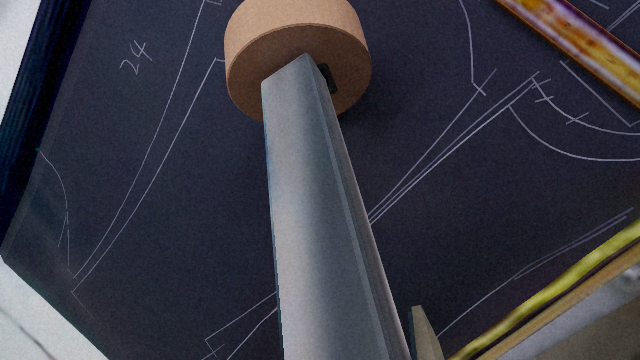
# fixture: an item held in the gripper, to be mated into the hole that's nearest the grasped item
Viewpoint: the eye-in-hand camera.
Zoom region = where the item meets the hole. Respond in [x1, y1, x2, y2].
[80, 0, 440, 360]
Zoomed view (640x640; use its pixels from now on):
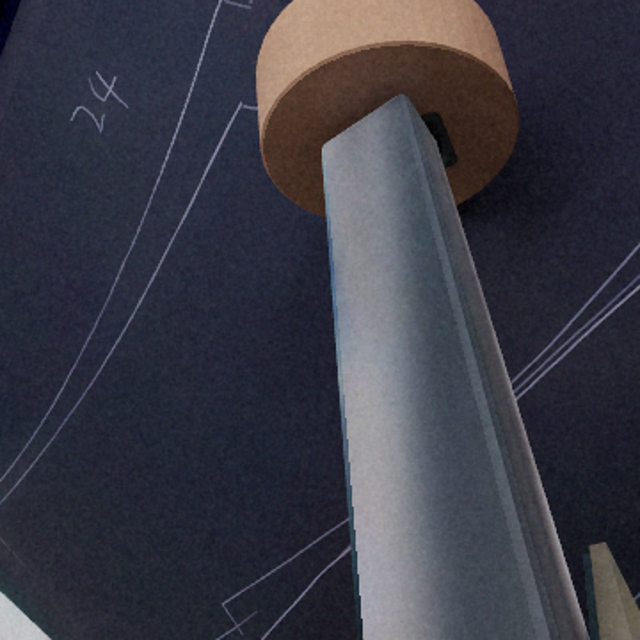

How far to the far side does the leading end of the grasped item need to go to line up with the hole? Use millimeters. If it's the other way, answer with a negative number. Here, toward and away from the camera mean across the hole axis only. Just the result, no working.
26.3

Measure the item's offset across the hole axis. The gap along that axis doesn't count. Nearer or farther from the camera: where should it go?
farther

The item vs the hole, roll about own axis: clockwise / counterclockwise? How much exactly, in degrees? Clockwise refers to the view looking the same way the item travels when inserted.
Counterclockwise, 8°

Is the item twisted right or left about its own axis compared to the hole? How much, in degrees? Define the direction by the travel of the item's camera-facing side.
Left, 8°

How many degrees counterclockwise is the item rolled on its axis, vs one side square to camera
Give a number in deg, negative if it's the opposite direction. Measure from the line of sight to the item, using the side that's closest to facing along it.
25

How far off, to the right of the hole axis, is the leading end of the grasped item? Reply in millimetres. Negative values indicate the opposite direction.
-5.7

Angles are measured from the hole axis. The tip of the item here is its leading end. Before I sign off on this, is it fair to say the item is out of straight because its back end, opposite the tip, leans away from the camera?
No

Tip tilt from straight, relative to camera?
15° away from the camera.
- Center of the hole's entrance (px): [394, 158]
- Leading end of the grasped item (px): [379, 142]
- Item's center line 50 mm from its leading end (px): [395, 229]
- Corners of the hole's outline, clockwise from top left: [334, 154], [430, 118], [449, 162], [366, 192]
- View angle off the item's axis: 35°
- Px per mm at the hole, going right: 2.1
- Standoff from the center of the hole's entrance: 11.7 mm
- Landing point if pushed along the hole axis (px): [375, 120]
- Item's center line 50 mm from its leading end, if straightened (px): [397, 249]
